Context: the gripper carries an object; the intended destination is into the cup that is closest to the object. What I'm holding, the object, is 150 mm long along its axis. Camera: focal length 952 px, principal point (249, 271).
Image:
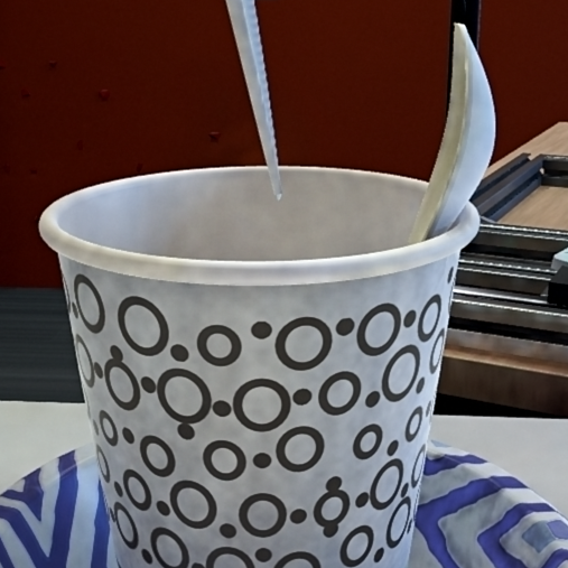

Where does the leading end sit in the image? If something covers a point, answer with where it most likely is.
(280, 198)
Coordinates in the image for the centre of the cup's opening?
(256, 205)
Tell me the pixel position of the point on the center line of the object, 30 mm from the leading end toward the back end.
(246, 53)
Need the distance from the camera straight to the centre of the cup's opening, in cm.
19.7 cm
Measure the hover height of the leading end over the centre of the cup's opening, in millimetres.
2 mm
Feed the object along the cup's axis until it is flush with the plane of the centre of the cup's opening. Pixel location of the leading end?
(280, 205)
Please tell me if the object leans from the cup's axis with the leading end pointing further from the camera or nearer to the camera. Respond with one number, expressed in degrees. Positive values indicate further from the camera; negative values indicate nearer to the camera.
-1.0
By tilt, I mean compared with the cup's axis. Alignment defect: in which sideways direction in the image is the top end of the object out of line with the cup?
Left
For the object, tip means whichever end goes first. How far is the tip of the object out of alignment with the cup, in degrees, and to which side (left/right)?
12.5 degrees, right
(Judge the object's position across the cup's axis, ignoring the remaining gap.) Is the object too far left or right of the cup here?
right
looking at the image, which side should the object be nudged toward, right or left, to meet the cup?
left
